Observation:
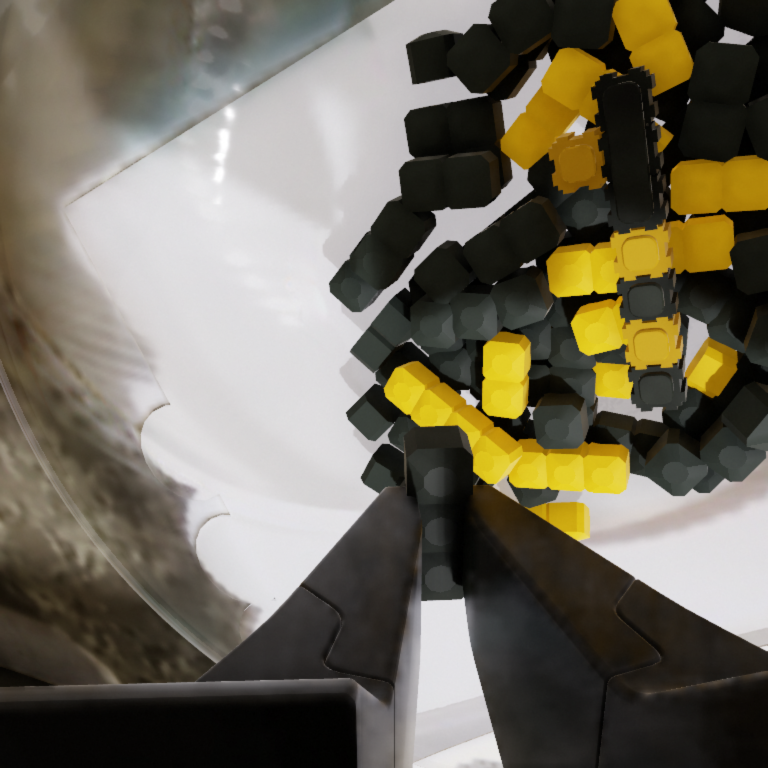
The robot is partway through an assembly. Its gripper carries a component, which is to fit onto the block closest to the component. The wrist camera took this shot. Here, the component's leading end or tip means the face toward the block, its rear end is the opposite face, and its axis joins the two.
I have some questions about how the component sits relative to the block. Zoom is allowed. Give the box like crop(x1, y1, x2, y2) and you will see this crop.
crop(200, 280, 630, 710)
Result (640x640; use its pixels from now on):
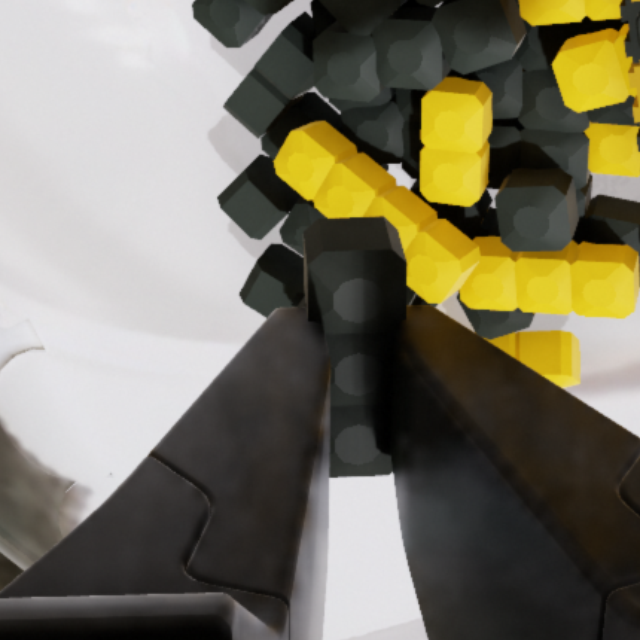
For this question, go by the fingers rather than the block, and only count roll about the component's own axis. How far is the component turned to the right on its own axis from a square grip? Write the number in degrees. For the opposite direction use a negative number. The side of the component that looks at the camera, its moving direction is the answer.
-1
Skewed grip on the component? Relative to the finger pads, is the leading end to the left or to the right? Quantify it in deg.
0°
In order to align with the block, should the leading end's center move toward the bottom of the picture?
no
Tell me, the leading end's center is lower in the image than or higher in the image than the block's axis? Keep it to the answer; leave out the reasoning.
lower
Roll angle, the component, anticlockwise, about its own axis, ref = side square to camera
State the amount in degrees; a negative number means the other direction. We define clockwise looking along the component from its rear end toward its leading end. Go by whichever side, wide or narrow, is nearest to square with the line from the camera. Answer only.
-8
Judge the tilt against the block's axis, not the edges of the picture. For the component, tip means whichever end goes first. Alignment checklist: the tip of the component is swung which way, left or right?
left
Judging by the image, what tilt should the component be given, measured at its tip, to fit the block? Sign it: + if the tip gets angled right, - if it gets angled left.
23°
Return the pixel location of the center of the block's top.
(448, 152)
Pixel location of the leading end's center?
(350, 330)
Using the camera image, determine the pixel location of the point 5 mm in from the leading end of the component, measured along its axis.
(355, 359)
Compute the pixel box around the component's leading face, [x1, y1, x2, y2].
[302, 215, 397, 436]
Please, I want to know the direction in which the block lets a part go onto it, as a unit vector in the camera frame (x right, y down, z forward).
[0.36, -0.36, 0.86]
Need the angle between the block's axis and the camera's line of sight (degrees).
26°
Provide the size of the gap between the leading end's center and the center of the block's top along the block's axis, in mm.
40 mm
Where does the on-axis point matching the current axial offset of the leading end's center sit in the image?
(347, 308)
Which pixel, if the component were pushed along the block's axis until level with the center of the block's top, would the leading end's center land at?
(450, 169)
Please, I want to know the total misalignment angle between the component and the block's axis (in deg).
23°
